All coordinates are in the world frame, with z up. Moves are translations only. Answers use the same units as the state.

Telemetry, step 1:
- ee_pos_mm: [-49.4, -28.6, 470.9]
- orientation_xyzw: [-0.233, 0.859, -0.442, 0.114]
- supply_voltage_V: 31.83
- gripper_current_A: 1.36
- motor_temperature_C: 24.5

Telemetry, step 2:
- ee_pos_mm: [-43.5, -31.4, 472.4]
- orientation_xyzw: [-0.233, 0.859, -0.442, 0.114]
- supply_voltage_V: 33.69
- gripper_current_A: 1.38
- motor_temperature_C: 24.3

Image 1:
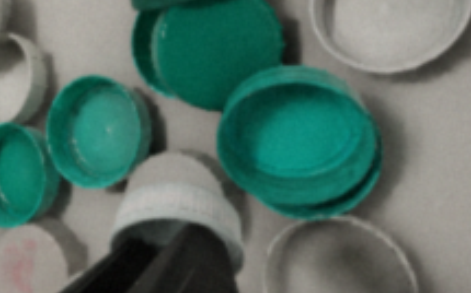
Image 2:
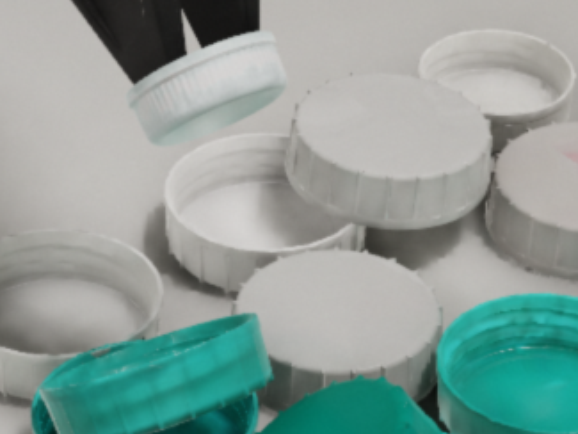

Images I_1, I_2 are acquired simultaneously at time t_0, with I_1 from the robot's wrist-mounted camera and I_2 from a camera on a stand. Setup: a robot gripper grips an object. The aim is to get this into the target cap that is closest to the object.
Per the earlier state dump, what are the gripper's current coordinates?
[-43.5, -31.4, 472.4]

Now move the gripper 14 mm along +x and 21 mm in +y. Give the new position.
[-29.5, -10.4, 472.4]
